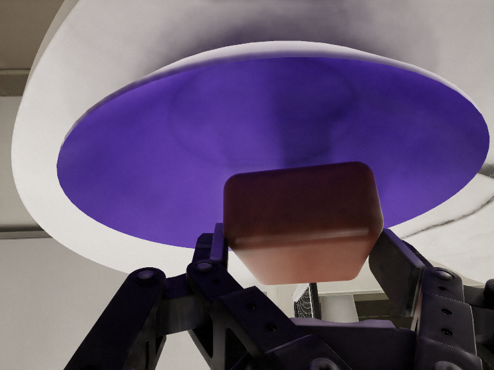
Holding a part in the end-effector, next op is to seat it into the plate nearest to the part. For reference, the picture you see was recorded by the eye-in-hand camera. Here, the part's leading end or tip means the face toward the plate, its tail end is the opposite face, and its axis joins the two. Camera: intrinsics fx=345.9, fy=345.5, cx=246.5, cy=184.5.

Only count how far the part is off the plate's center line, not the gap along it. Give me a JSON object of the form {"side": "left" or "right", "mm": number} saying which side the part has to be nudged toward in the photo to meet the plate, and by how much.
{"side": "left", "mm": 16.4}

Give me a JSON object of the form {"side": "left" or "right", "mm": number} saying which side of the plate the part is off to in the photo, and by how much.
{"side": "right", "mm": 16.4}

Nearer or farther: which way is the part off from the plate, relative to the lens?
Farther

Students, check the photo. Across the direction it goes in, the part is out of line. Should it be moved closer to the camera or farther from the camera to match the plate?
Closer

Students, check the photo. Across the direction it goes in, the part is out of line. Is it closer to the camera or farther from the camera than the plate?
Farther
